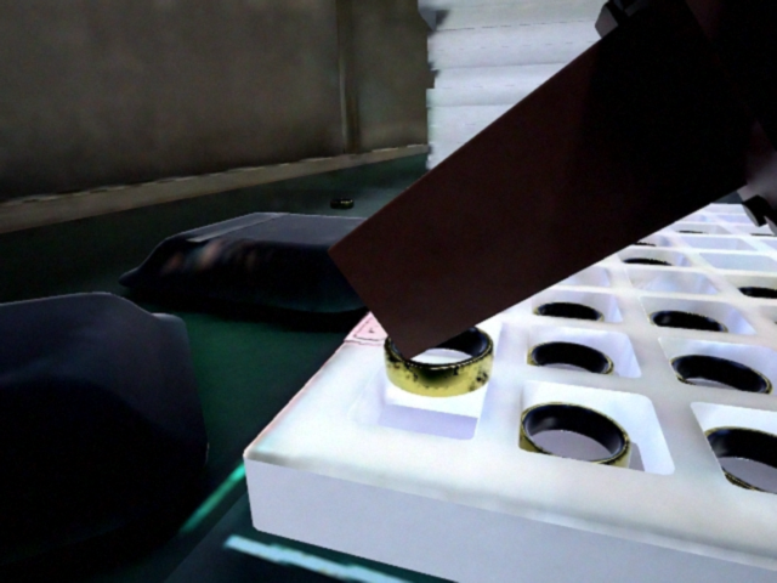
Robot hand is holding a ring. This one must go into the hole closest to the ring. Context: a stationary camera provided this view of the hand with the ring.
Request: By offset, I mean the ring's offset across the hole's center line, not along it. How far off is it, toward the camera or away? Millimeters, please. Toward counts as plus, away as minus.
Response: +2.8 mm
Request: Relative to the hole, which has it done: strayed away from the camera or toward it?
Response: toward
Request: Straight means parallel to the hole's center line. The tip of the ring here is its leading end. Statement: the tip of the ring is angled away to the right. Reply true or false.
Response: true
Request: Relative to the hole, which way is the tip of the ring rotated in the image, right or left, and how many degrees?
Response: Right, 1.6 degrees
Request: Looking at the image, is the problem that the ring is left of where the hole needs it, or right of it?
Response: It's right of it.
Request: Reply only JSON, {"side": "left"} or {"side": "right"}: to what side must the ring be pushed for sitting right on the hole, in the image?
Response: {"side": "left"}
